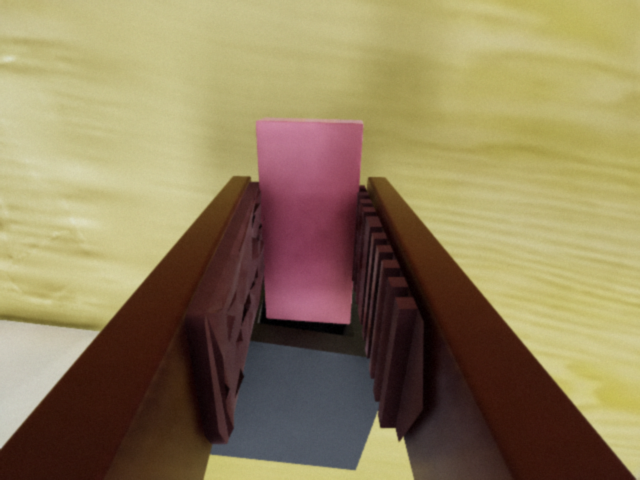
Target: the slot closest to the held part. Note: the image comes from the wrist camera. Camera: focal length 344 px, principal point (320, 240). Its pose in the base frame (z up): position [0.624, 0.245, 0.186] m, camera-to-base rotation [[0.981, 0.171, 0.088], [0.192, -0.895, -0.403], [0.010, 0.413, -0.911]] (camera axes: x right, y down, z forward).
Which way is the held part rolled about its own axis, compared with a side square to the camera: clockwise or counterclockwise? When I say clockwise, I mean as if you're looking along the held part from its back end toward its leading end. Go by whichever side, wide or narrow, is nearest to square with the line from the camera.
clockwise

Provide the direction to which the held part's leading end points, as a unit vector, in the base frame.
[0.17, -0.98, 0.00]

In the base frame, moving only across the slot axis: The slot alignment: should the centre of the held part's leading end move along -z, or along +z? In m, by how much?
-z, 0.0046 m

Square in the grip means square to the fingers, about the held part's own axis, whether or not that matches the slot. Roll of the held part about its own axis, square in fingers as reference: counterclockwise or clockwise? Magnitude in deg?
clockwise, 7°

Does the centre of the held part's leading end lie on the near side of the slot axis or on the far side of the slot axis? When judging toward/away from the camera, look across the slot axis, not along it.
near side

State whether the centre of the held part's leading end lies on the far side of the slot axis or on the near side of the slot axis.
near side

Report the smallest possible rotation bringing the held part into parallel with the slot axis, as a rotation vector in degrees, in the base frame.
[0, 0, -10]

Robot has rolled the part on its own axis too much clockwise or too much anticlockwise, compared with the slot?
clockwise

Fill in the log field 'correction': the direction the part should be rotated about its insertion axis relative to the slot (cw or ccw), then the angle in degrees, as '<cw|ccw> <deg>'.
ccw 6

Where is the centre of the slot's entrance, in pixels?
(306, 315)

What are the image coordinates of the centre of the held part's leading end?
(309, 312)

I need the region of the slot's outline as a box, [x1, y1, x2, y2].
[257, 295, 354, 337]

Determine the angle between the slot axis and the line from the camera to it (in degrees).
54°

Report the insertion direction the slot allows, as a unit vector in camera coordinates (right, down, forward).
[-0.19, 0.89, 0.40]

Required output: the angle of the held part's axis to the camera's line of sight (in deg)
54°

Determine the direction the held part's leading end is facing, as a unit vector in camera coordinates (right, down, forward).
[-0.02, 0.91, 0.41]

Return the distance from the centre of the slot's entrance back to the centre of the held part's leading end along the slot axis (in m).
0.0044 m

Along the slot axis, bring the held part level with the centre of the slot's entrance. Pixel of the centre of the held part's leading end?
(306, 326)

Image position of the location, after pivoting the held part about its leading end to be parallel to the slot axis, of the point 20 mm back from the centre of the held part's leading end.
(325, 240)
